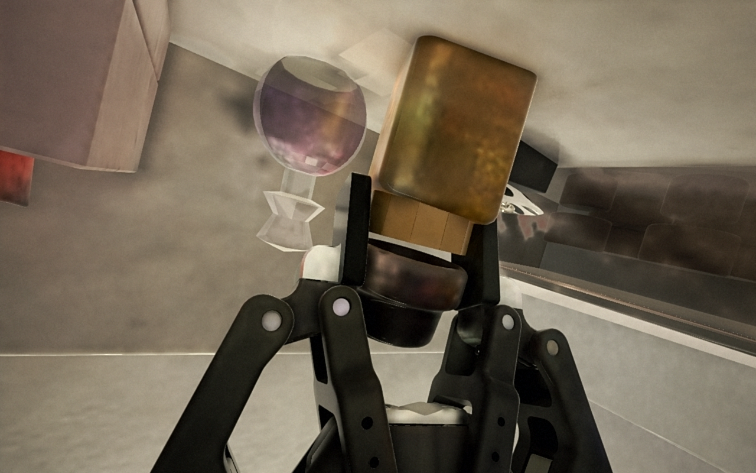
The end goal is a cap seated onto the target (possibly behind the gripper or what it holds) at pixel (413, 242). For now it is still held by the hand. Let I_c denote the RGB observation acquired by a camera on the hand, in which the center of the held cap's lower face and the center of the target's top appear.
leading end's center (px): (408, 251)
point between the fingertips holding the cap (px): (415, 195)
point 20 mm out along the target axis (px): (400, 293)
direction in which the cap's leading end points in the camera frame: [0.28, -0.96, -0.08]
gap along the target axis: 3.9 mm
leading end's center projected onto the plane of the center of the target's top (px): (411, 241)
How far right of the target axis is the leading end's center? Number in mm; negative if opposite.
-0.7
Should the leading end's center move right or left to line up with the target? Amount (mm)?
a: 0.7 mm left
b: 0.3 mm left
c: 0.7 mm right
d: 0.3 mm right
c
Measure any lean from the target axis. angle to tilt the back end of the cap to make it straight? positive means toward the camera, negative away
+2.6°
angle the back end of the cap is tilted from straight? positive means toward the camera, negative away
-2.6°
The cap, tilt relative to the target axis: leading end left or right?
right
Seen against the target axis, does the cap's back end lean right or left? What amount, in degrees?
2.2° left
